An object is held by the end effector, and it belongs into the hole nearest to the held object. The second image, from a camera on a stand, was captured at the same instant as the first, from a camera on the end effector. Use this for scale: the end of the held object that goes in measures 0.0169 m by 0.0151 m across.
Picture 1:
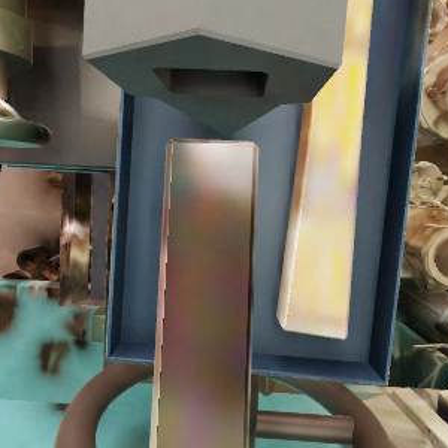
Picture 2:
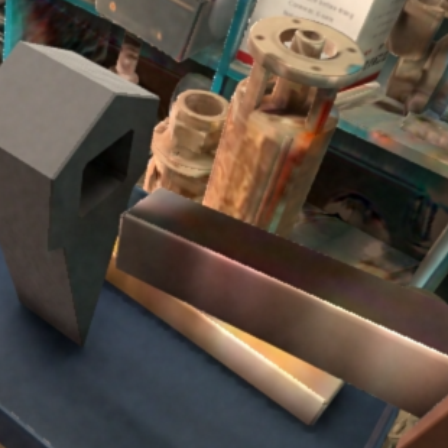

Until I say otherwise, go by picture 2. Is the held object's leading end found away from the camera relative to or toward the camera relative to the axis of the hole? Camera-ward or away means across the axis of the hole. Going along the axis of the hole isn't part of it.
Away
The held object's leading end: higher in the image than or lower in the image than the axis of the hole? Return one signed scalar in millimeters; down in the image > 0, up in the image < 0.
6.6
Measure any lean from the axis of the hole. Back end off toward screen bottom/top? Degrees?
Toward screen top, 7°
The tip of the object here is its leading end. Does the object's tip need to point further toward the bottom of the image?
No
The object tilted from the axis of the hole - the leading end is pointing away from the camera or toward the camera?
Away
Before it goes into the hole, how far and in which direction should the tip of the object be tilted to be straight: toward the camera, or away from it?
5° toward the camera
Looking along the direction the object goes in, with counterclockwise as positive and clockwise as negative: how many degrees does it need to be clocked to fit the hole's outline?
11°
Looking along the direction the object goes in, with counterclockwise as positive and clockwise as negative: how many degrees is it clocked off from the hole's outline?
-11°
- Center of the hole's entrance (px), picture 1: (213, 84)
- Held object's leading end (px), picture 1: (209, 147)
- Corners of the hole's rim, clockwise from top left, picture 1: (149, 67), (269, 71), (263, 97), (170, 93)
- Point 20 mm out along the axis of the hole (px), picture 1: (205, 200)
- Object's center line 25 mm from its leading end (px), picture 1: (203, 274)
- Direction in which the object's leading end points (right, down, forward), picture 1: [0.05, -1.00, 0.07]
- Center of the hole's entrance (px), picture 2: (106, 173)
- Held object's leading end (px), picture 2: (134, 226)
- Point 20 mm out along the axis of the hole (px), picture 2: (181, 218)
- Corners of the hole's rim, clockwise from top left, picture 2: (83, 166), (134, 126), (125, 180), (77, 221)
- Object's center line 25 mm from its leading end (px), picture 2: (234, 271)
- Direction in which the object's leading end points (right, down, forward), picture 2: [-0.81, -0.39, 0.44]
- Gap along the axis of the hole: 9.8 mm
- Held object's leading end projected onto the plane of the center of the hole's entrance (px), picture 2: (100, 204)
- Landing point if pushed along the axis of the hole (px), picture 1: (213, 96)
